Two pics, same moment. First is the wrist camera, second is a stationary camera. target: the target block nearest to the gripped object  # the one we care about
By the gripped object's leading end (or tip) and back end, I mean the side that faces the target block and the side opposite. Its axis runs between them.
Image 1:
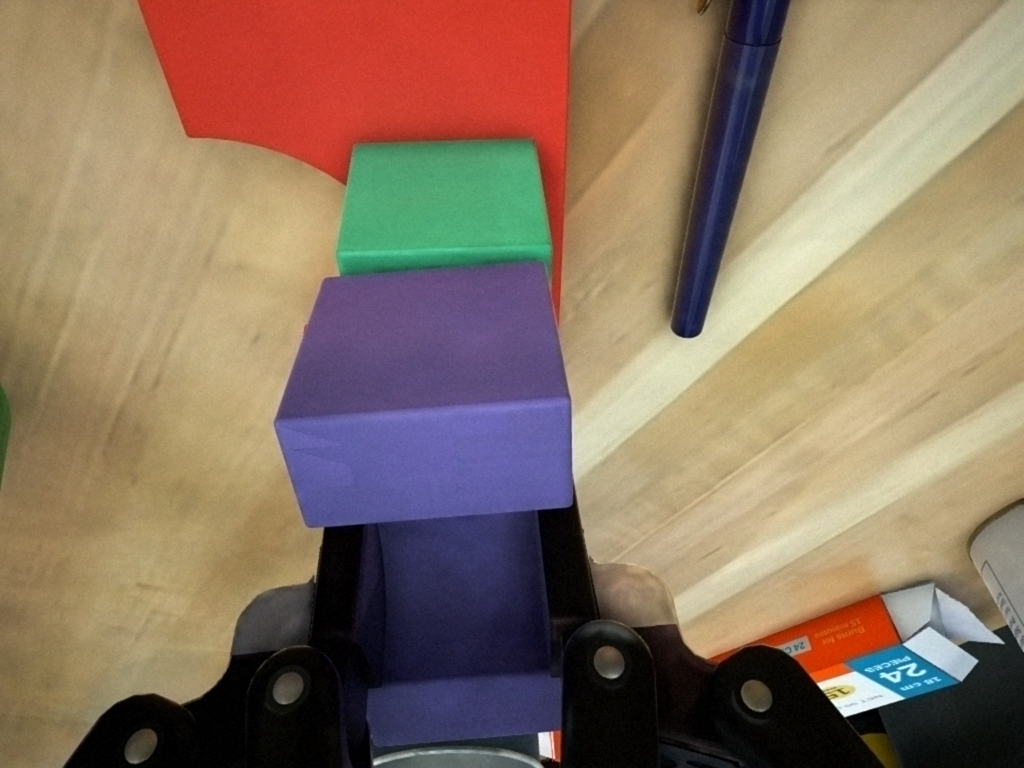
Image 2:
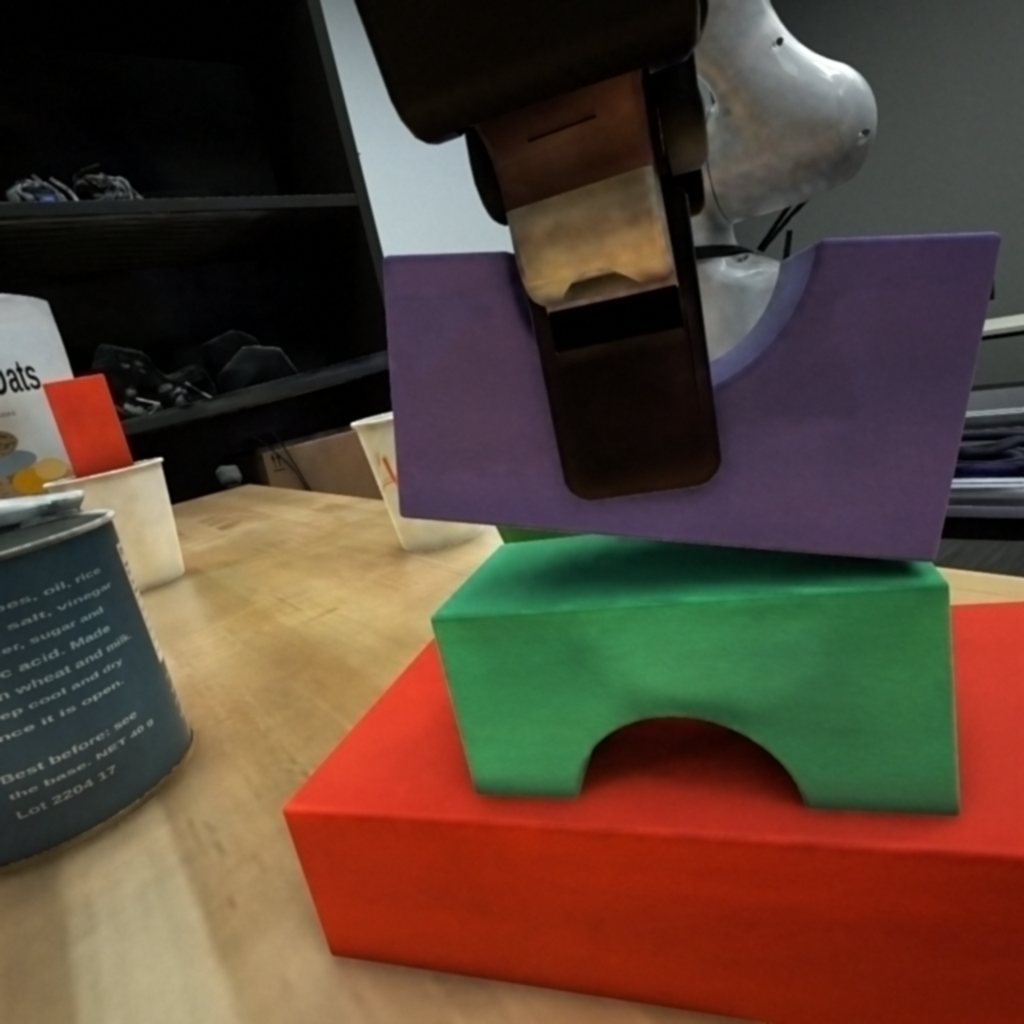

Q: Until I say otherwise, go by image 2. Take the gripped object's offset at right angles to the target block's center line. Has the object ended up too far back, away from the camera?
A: Yes

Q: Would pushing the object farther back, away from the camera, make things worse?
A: Yes

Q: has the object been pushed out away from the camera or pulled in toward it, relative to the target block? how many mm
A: pushed out away from the camera, 1 mm

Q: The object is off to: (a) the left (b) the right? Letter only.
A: a

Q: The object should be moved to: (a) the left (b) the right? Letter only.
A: b

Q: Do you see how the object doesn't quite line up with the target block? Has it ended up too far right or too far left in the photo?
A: It's ended up too far left.

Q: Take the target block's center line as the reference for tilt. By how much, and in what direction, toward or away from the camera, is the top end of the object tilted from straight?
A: 2° toward the camera

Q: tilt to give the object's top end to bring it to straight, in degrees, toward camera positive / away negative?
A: -2°

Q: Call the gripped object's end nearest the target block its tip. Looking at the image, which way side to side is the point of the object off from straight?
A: Left

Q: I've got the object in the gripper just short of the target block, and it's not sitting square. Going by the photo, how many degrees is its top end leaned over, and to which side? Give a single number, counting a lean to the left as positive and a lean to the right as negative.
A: -12°
